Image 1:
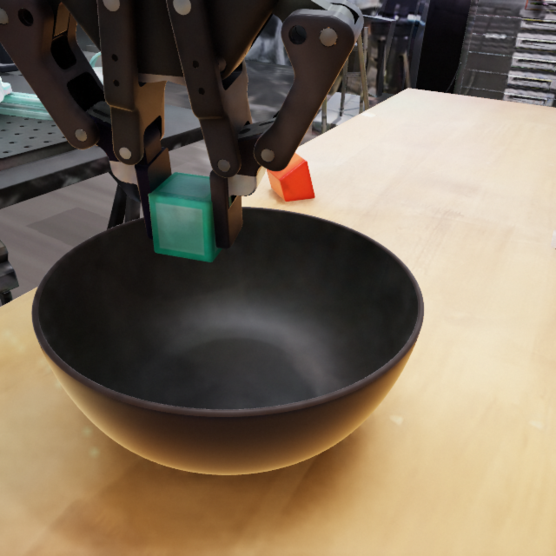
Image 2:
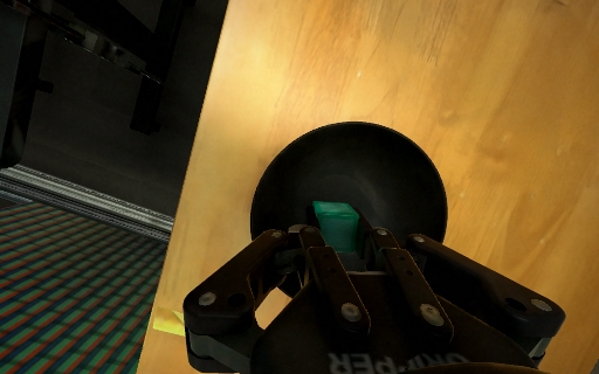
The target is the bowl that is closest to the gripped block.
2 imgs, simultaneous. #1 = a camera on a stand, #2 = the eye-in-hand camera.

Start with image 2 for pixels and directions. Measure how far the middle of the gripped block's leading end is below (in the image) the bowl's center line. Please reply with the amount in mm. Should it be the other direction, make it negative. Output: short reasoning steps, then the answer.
Leading end at (328, 218), bowl at (350, 224)
Gap along the axis ≈ 10.3 mm
Pushed straight in, it lands at (326, 214)
Its miss has a component of 10.5 px toward the top of the picture
Scale that way ≈ 1.13 px/mm
Offset = 10.5 / 1.13 = 9.3 mm
Answer: -9.3
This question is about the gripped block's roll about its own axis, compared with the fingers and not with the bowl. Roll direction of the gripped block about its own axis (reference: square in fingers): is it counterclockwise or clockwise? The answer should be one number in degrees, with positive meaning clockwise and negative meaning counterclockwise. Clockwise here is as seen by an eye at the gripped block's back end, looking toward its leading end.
2
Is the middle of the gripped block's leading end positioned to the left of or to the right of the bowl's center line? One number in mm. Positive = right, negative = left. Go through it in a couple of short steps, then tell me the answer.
Leading end at (328, 218), bowl at (350, 224)
Gap along the axis ≈ 10.3 mm
Pushed straight in, it lands at (326, 214)
Its miss has a component of 24.8 px left
Scale that way ≈ 1.17 px/mm
Offset = 24.8 / 1.17 = 21.2 mm
Answer: -21.2
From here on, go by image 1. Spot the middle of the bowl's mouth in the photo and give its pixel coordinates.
(233, 278)
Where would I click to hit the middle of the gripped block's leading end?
(194, 244)
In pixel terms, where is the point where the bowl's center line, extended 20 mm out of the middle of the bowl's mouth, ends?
(233, 239)
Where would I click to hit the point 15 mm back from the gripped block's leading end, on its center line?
(192, 215)
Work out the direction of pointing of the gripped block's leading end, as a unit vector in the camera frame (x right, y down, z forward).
[-0.03, 0.84, 0.54]
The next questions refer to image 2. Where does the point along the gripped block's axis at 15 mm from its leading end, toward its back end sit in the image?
(332, 225)
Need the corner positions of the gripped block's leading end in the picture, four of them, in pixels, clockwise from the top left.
(312, 200), (348, 203), (344, 235), (309, 233)
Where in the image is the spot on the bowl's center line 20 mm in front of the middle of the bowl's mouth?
(358, 233)
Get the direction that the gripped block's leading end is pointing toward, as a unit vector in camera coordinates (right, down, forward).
[-0.05, -0.20, 0.98]
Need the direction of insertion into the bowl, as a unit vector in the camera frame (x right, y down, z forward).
[-0.05, -0.16, 0.99]
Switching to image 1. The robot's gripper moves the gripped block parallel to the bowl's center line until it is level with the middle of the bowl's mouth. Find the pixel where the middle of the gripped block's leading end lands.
(195, 263)
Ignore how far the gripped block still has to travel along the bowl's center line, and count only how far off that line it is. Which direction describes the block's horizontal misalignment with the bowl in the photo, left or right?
Left
